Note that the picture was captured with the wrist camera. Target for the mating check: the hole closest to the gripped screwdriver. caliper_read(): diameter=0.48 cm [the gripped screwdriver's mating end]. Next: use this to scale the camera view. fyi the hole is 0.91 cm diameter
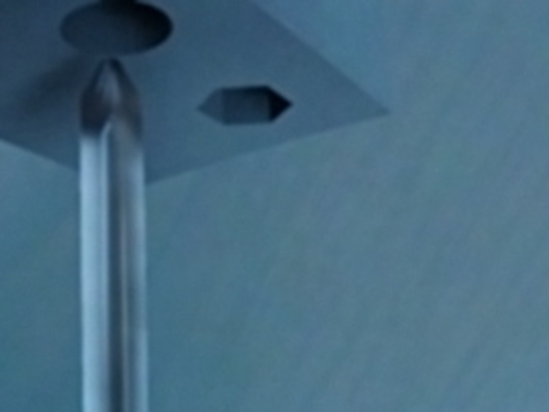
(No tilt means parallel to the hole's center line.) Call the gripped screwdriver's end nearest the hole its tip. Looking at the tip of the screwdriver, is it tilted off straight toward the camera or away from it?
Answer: Toward

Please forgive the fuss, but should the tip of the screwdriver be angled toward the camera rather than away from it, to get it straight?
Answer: No
